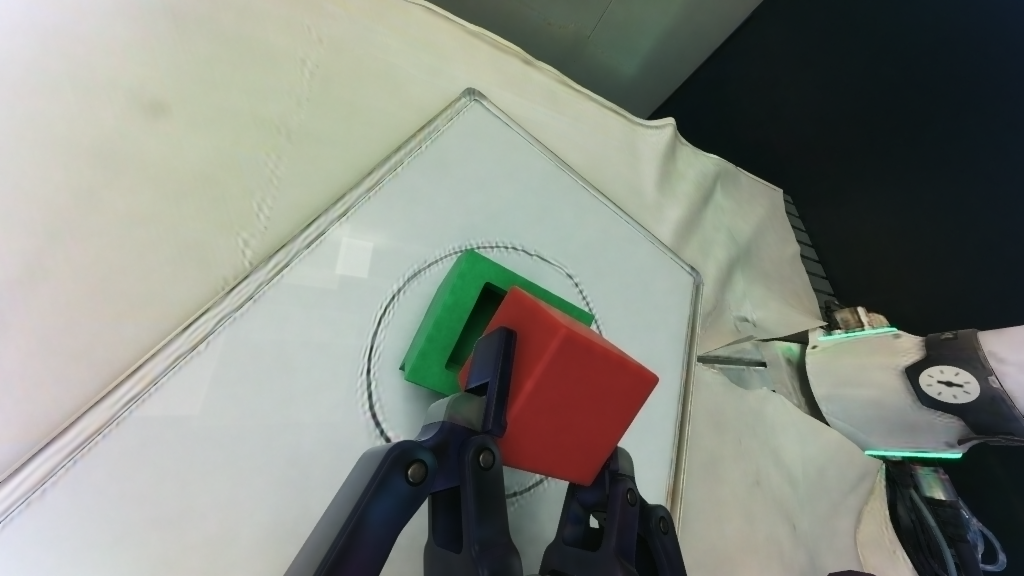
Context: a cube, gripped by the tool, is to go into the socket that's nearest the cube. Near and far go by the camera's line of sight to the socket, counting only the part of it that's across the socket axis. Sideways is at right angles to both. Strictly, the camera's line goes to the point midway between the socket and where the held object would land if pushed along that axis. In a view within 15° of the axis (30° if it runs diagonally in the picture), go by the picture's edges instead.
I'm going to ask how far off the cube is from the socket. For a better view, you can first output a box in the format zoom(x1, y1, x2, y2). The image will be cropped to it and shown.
zoom(330, 200, 600, 470)
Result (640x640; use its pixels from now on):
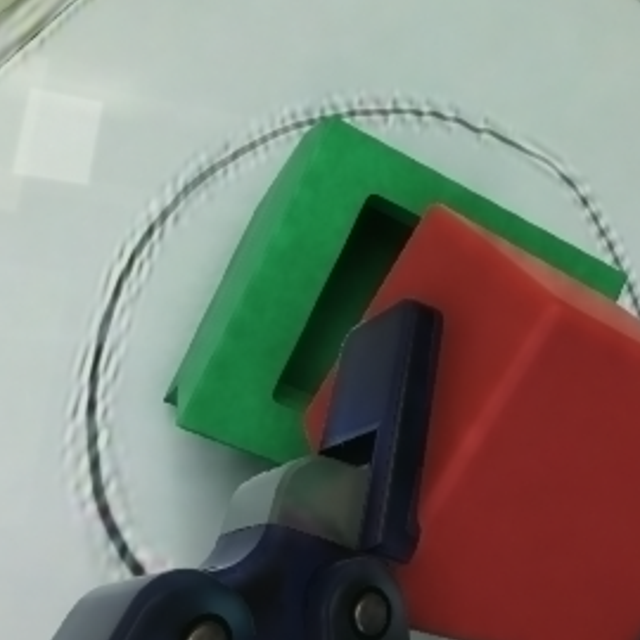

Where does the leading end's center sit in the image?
(464, 356)

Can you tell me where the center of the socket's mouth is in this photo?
(417, 337)

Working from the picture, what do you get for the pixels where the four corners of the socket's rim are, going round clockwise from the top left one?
(370, 190), (548, 282), (462, 478), (268, 399)

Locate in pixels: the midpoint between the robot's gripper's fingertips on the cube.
(518, 366)

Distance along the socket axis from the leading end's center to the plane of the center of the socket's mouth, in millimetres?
25.4 mm

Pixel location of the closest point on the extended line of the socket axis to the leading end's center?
(455, 358)

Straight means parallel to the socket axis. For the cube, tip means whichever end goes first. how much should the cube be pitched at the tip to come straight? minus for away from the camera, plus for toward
-9°

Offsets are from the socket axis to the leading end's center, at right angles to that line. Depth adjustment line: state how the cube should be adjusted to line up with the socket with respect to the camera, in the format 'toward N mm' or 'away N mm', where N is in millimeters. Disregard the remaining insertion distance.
toward 1.6 mm

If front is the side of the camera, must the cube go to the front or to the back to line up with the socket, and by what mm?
To the front, 1.6 mm.

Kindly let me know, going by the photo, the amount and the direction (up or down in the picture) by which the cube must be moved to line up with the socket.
Down, 1.3 mm

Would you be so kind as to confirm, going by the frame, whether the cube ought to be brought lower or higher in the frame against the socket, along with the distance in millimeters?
Lower, 1.3 mm

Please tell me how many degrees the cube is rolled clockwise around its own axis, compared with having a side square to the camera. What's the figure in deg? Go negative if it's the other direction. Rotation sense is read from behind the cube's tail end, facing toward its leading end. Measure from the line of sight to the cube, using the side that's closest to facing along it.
-23

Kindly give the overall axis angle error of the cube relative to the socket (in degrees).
16
